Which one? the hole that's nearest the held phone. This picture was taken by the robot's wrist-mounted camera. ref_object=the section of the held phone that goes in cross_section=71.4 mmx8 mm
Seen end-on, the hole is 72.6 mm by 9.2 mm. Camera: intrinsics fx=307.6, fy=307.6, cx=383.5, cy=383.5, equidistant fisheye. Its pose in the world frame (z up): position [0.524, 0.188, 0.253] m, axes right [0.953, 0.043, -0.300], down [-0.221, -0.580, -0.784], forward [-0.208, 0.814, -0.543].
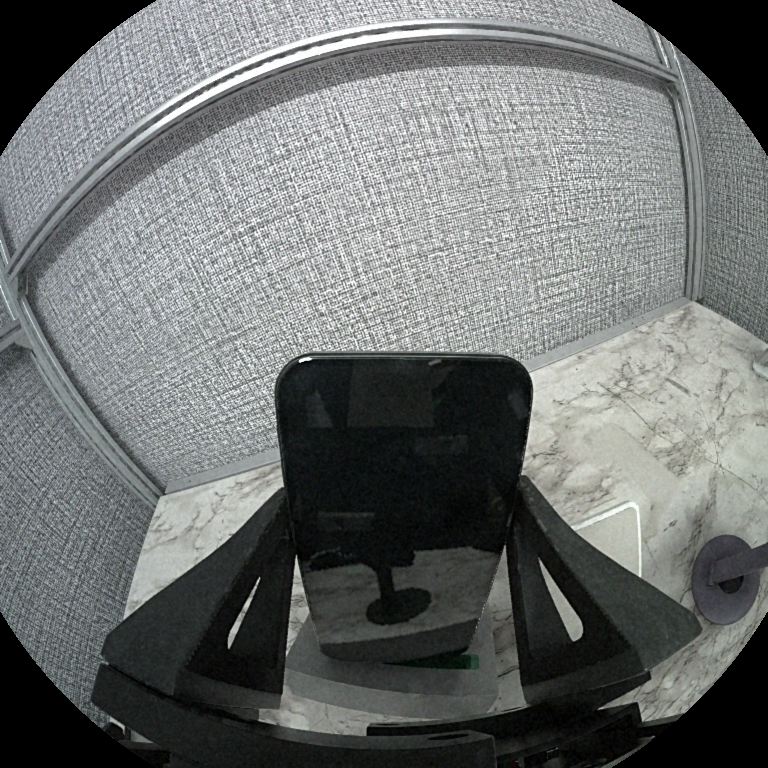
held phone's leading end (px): (394, 657)
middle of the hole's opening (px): (398, 658)
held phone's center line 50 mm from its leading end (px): (398, 603)
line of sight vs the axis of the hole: 31°
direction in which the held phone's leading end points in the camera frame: [-0.01, 0.98, 0.20]
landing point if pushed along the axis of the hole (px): (394, 657)
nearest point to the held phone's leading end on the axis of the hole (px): (398, 657)
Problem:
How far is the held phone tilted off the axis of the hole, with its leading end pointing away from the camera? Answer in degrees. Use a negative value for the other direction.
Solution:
+4
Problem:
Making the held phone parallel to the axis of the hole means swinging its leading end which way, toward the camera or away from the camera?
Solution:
toward
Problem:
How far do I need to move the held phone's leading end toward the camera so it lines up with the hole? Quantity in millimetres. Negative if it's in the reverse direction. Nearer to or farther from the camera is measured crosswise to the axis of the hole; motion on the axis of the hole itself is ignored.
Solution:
0
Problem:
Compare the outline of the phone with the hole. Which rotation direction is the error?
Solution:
Counterclockwise
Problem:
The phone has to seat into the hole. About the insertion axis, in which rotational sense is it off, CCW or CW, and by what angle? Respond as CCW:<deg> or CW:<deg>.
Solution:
CCW:10
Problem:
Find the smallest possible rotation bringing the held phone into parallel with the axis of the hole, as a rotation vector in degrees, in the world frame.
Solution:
[-4, 0, 1]
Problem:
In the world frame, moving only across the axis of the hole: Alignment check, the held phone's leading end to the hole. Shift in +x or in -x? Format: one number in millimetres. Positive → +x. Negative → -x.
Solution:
+2
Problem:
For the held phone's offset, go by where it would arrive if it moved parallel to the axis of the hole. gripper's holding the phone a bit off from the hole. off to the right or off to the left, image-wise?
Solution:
to the left
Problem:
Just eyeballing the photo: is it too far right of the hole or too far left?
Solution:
It's too far left.
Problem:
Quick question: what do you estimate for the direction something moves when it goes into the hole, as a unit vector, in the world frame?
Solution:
[-0.26, -0.46, -0.85]
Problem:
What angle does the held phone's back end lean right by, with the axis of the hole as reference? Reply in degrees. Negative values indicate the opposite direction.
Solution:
0
